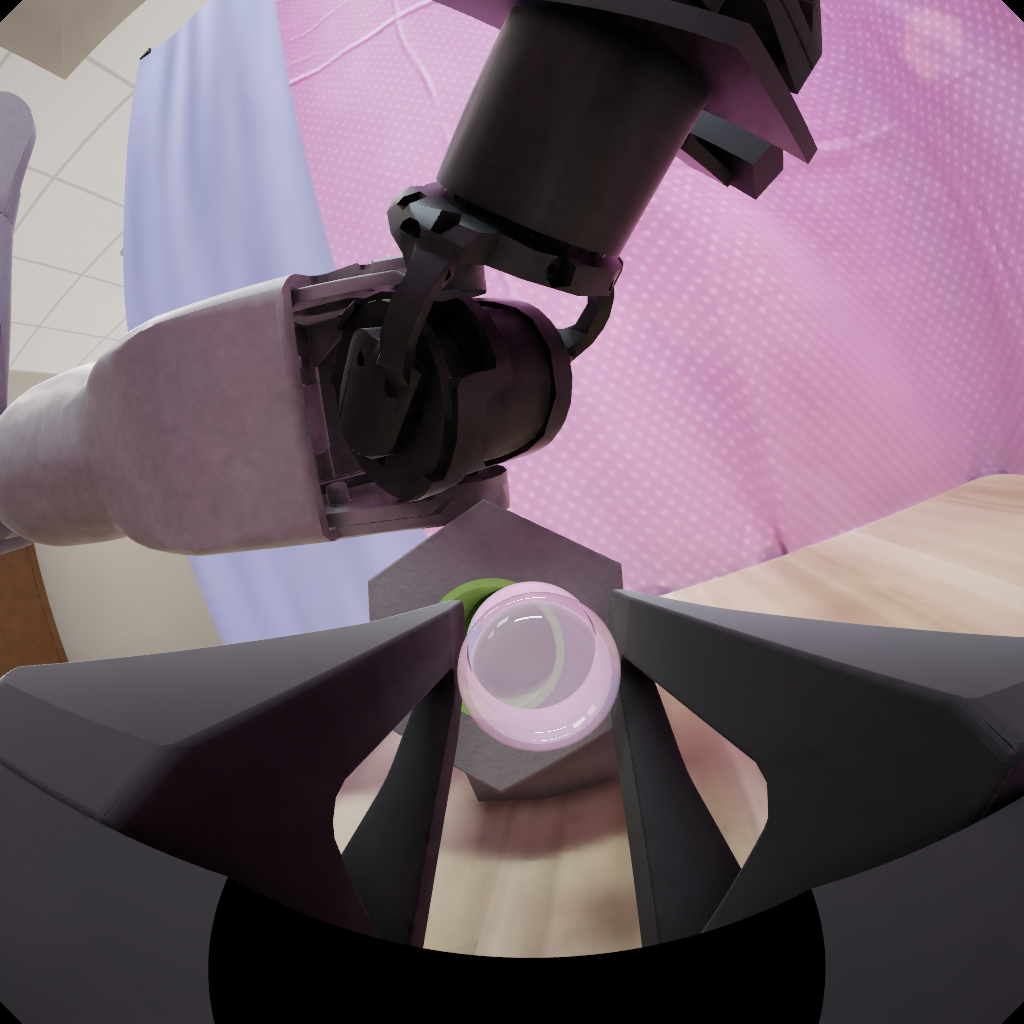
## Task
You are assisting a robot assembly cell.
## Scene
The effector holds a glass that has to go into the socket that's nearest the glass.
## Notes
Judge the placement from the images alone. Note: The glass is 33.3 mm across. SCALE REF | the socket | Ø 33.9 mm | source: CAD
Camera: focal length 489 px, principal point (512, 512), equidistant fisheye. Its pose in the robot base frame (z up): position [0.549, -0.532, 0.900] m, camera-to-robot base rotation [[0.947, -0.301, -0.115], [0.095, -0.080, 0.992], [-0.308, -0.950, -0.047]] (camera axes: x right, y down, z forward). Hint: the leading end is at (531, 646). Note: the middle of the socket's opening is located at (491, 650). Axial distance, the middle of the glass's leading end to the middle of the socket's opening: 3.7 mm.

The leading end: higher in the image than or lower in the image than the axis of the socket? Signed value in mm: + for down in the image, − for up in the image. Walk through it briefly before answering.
Leading end at (531, 646), socket at (491, 650)
Gap along the axis ≈ 3.7 mm
Pushed straight in, it lands at (533, 645)
Its miss has a component of 5.7 px up in the image
Scale that way ≈ 3.76 px/mm
Offset = 5.7 / 3.76 = 1.5 mm
Answer: -1.5
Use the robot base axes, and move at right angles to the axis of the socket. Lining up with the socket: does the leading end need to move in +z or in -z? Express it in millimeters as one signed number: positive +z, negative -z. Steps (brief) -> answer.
Move right ≈ -11.2 mm, along [0.96, -0.07, -0.27]
Move down in the image ≈ 1.5 mm, along [-0.28, -0.24, -0.93]
z: -11.2 × -0.27 + 1.5 × -0.93 = 1.6 mm
Answer: 1.6
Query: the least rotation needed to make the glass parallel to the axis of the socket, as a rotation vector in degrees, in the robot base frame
[0, -2, -8]
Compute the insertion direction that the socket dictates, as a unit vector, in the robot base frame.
[0.00, 0.97, -0.25]
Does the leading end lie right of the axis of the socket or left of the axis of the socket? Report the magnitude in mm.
11.2 mm right
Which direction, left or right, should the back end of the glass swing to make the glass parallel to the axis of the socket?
Left
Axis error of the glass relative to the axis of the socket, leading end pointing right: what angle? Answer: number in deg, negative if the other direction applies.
-8
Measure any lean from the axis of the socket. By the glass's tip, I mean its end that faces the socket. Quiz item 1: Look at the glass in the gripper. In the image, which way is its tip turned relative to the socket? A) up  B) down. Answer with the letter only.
B
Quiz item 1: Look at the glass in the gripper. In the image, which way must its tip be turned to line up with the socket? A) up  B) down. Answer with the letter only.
A
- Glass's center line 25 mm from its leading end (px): (533, 656)
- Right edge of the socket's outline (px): (555, 651)
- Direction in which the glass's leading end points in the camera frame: [0.02, 0.20, 0.98]
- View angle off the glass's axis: 4 degrees
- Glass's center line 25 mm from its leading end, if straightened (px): (515, 660)
